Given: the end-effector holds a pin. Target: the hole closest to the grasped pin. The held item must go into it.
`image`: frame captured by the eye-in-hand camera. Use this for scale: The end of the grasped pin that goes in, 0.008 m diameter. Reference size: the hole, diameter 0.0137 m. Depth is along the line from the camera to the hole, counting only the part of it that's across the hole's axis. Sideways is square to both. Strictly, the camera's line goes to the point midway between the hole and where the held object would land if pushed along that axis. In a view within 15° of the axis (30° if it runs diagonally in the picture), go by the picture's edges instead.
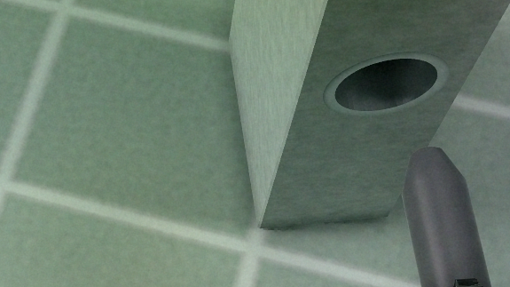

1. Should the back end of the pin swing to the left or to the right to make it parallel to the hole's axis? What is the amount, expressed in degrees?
0°

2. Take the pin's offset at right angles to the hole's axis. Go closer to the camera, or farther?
Farther.

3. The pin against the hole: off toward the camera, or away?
toward the camera

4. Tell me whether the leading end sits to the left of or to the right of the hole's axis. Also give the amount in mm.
3.1 mm right

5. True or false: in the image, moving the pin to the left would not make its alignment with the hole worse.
True

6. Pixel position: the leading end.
(425, 152)

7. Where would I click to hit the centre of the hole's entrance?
(385, 85)

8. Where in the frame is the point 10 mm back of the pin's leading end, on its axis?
(441, 224)

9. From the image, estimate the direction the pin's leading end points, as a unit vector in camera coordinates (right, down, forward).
[-0.09, -0.93, 0.36]

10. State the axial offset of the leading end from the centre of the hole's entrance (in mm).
12.6

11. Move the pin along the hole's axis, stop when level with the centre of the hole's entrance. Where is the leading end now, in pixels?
(406, 67)

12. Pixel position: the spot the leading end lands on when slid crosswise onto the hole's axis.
(403, 168)

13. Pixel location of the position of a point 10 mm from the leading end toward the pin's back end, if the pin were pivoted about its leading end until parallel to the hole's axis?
(442, 224)
